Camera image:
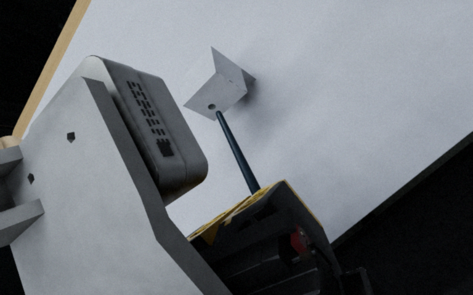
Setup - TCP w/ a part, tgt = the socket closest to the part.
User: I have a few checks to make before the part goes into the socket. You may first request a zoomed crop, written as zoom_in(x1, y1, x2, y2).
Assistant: zoom_in(170, 50, 270, 150)
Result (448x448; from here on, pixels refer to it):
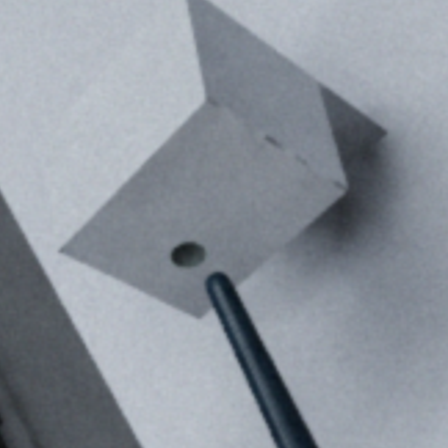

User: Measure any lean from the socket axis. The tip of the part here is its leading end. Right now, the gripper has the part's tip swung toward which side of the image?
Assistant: Left

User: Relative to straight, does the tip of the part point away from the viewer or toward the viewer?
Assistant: toward

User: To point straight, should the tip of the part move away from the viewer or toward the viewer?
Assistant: away

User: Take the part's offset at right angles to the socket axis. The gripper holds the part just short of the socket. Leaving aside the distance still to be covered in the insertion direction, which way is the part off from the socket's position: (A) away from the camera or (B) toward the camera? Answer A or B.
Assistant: B

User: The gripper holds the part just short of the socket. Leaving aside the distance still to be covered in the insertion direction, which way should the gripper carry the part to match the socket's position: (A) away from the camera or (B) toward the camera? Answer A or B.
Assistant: A
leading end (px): (213, 275)
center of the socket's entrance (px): (188, 255)
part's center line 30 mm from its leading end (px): (285, 422)
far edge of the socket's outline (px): (190, 267)
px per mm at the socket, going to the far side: 4.0
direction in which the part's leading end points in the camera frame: [-0.41, -0.84, 0.36]
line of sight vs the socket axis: 45 deg
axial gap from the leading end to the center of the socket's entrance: 9 mm
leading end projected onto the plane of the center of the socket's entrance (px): (206, 237)
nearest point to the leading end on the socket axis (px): (194, 293)
